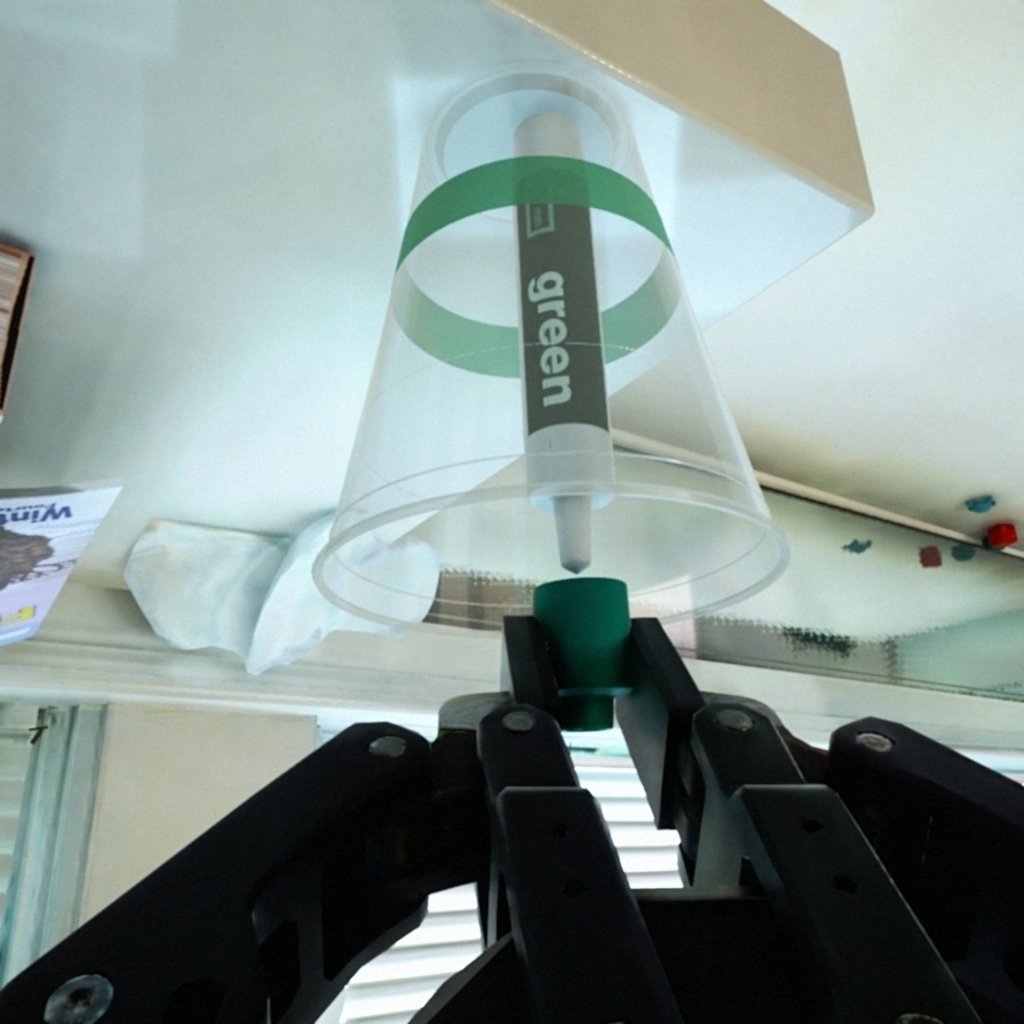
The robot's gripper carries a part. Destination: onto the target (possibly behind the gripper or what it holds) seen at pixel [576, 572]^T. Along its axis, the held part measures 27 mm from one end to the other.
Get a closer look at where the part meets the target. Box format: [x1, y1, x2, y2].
[490, 510, 710, 730]
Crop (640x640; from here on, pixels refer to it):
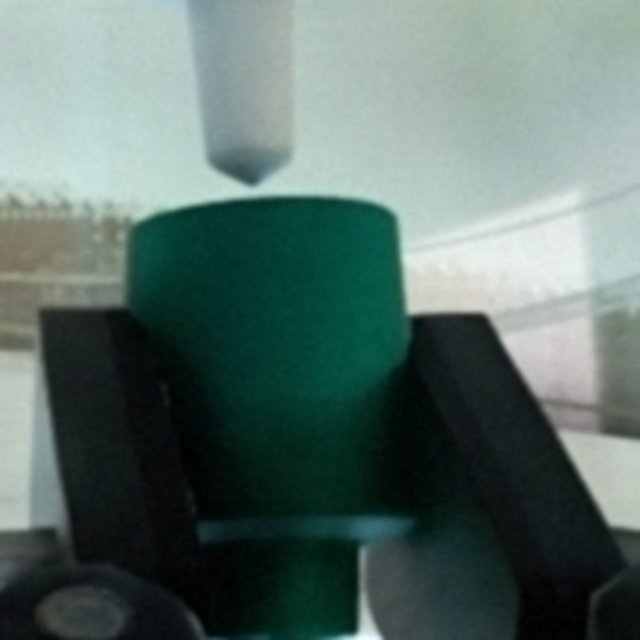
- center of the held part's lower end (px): (260, 220)
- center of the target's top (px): (251, 180)
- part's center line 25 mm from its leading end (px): (274, 606)
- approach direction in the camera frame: [-0.03, -0.93, 0.37]
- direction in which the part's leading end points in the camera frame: [-0.01, -0.95, 0.31]
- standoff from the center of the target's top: 2.3 mm
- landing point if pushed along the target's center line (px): (257, 187)
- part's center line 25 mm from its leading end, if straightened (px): (284, 602)

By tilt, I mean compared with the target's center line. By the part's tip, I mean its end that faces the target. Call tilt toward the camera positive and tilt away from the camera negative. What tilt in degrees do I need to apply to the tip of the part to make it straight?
-4°

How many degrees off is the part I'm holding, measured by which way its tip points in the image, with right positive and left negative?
2°

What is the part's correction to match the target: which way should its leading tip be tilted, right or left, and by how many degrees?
Left, 2 degrees
